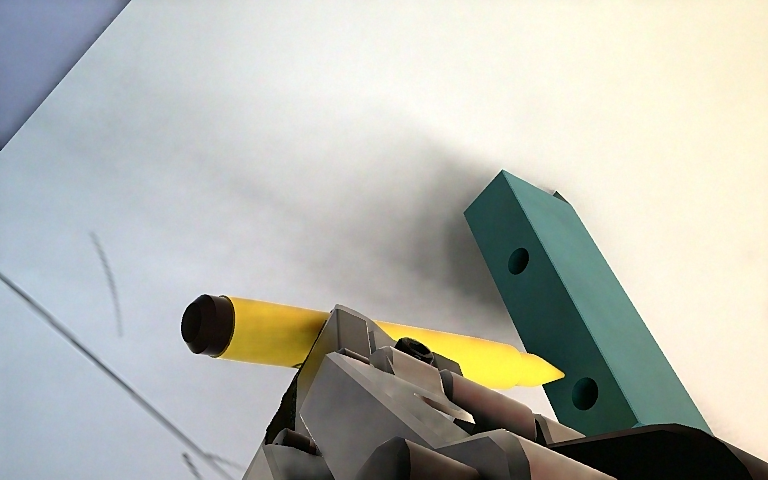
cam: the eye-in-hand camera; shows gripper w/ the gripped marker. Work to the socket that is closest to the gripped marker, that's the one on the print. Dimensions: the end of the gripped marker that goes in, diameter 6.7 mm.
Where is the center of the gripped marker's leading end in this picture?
x=563, y=375

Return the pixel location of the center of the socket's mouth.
x=584, y=393

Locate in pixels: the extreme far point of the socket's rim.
x=572, y=389

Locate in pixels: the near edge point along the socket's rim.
x=597, y=398

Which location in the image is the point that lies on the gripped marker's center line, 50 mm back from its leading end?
x=414, y=354

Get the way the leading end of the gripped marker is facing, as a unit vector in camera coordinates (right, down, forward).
[0.74, 0.19, 0.65]

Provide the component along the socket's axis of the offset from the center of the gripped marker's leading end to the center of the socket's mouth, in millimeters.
2.4 mm

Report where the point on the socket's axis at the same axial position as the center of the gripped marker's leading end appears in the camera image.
x=578, y=391

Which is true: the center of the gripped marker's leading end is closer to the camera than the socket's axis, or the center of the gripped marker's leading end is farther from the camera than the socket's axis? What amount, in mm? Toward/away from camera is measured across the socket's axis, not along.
farther, 5.7 mm

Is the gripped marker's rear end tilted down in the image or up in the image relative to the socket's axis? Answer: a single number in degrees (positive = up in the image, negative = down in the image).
-7

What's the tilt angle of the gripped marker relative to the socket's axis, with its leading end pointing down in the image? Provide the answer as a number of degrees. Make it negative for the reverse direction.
-7

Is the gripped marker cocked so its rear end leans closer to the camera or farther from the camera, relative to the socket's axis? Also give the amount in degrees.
closer, 8°

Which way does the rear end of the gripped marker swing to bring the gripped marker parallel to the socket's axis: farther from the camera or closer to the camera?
farther

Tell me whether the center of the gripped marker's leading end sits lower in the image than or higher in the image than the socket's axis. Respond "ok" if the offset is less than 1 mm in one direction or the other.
higher

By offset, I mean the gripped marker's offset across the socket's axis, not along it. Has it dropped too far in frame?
No
